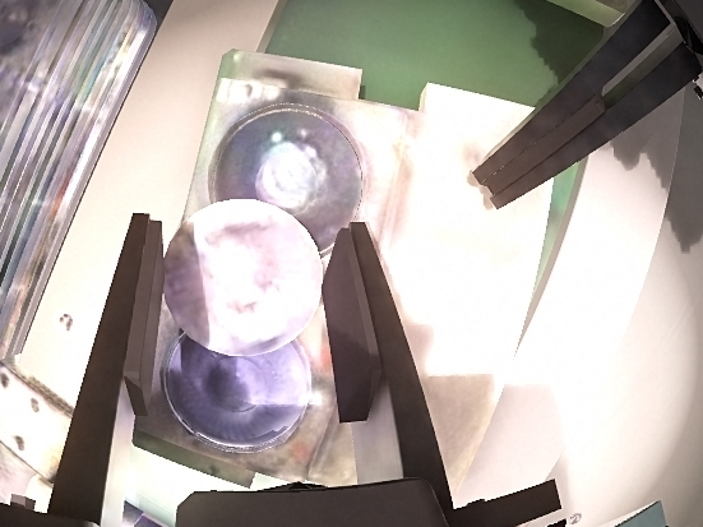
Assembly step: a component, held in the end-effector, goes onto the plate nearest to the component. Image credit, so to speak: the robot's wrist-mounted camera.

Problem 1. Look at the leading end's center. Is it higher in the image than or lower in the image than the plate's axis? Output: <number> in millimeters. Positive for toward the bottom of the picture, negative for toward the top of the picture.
-5.8
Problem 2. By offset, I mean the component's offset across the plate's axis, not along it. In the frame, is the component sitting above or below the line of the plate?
Above
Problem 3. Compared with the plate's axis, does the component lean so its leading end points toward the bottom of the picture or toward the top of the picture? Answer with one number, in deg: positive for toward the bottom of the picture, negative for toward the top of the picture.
17
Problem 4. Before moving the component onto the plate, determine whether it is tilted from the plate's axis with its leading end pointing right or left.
left
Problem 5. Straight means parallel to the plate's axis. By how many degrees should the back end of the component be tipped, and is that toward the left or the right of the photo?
16°, toward the left.
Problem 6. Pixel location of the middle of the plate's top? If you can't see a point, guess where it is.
(263, 289)
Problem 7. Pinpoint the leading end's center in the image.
(243, 275)
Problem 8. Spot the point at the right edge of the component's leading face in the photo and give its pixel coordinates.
(323, 279)
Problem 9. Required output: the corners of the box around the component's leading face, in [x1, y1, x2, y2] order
[161, 199, 322, 356]
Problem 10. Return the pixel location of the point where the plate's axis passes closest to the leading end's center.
(255, 296)
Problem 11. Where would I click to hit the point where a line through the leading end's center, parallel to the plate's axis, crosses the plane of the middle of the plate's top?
(252, 270)
